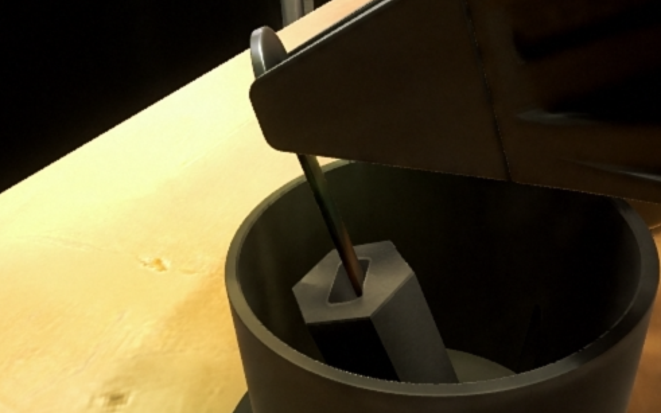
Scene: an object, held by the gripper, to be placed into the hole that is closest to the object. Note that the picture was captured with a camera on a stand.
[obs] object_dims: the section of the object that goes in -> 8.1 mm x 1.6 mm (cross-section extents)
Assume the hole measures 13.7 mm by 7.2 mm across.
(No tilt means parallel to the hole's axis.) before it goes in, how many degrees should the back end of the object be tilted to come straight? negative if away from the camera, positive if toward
-2°
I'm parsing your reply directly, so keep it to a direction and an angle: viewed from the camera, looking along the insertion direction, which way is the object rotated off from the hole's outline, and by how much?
counterclockwise 10°
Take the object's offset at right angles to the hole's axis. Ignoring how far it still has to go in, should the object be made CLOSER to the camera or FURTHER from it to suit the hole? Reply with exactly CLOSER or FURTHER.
FURTHER
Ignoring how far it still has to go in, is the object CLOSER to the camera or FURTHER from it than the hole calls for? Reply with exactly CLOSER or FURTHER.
CLOSER
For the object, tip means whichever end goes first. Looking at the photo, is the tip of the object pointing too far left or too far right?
It's pointing too far left.
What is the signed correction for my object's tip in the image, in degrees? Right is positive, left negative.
3°
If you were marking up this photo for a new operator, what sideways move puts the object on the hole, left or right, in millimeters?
Left, 2 mm
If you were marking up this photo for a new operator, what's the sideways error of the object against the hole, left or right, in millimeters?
Right, 2 mm
